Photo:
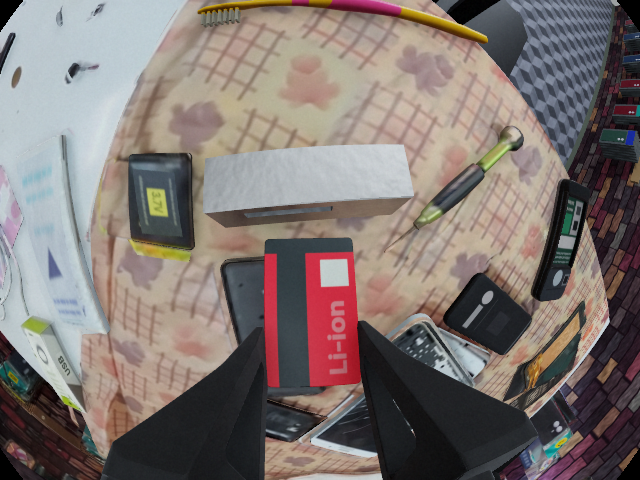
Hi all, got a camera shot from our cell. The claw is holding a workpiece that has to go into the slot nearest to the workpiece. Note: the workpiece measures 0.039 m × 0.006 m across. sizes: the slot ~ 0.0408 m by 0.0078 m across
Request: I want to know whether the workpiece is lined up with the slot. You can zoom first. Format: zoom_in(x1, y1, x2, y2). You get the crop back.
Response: zoom_in(140, 170, 440, 470)
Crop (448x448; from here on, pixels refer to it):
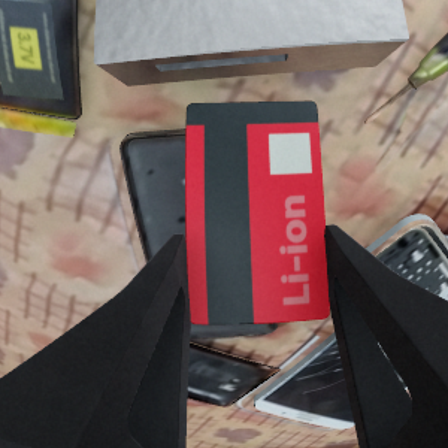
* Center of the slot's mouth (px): (222, 62)
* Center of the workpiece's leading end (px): (251, 104)
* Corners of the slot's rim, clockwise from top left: (154, 65), (288, 54), (286, 60), (160, 71)
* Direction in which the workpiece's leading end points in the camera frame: [-0.04, -0.95, 0.32]
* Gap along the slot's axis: 13.8 mm
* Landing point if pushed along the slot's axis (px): (248, 60)

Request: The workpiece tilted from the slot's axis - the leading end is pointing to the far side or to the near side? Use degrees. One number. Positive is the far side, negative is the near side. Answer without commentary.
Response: 10

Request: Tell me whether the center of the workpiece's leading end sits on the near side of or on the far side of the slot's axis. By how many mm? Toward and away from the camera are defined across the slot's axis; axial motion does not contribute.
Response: 0.1 mm to the far side

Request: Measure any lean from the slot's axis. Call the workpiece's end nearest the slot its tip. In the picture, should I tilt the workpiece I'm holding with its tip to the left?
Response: Yes

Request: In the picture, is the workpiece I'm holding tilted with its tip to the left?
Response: No

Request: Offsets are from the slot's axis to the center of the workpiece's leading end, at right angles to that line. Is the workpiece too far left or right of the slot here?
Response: right

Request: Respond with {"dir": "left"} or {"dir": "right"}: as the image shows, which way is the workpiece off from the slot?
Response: {"dir": "right"}
